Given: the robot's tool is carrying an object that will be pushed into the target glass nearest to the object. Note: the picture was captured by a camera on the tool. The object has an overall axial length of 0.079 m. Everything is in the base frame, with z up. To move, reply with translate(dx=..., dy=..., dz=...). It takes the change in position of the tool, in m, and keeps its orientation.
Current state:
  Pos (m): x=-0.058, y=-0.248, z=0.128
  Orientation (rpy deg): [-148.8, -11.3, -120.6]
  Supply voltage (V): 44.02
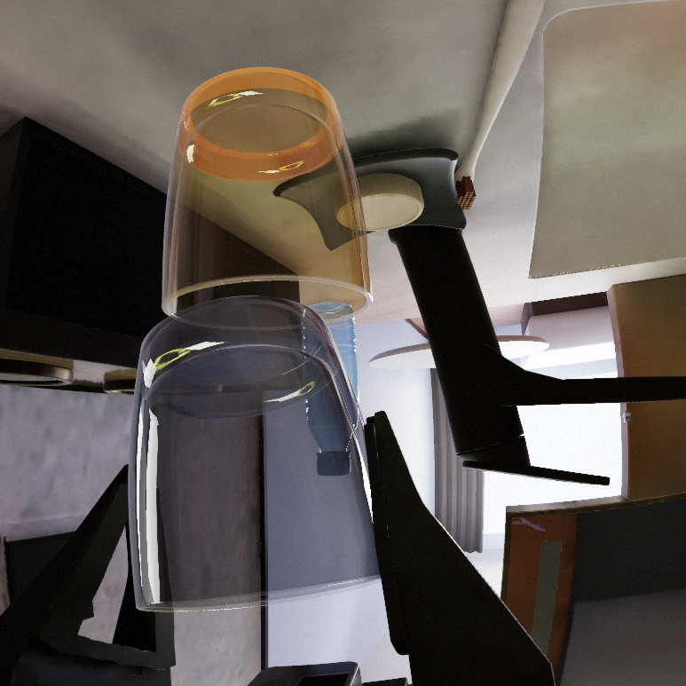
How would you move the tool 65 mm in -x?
translate(dx=-0.065, dy=0.000, dz=0.000)
